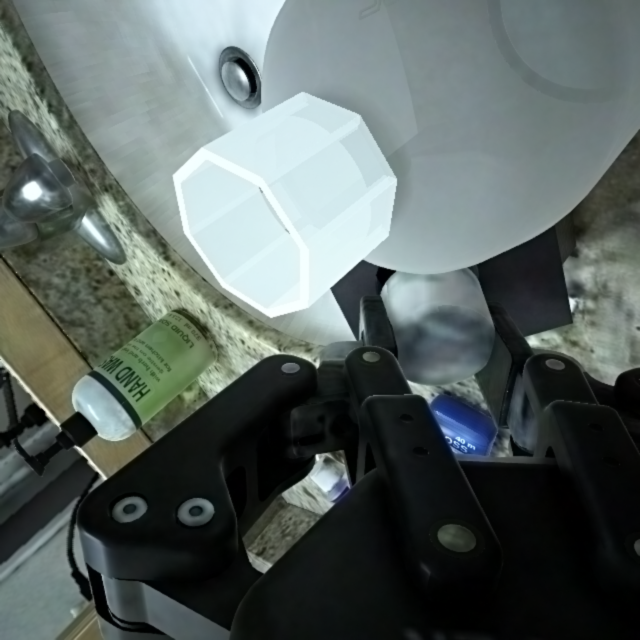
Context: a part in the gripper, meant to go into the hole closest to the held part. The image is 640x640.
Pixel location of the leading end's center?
(429, 300)
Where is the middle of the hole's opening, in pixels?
(426, 282)
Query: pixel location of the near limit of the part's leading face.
(420, 259)
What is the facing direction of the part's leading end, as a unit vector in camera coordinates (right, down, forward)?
[0.02, -0.64, 0.77]
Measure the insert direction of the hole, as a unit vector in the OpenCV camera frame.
[0.03, -0.62, 0.78]
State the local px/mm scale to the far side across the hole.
2.5
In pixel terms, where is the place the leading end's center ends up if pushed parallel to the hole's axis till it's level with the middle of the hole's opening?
(424, 277)
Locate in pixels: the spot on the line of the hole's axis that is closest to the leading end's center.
(431, 305)
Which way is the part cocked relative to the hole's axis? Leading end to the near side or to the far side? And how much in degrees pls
Near side, 1°
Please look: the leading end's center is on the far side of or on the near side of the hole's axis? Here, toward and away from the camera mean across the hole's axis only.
Near side
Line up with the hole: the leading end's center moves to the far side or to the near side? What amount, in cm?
Far side, 0.19 cm
